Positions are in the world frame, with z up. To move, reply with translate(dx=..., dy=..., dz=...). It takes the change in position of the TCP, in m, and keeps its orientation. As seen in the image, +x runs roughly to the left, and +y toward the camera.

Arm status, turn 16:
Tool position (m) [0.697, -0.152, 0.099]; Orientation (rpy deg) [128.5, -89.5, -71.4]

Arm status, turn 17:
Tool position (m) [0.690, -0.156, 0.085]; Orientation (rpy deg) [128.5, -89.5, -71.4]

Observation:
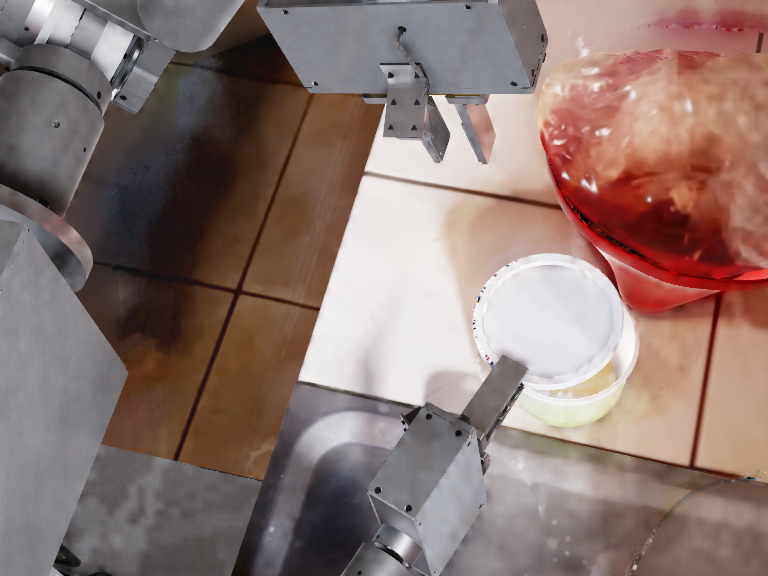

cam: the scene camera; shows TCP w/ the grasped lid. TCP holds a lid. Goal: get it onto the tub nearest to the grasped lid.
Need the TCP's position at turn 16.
[0.697, -0.152, 0.099]
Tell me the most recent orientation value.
[128.5, -89.5, -71.4]
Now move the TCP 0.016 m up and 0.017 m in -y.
translate(dx=0.000, dy=-0.017, dz=0.016)
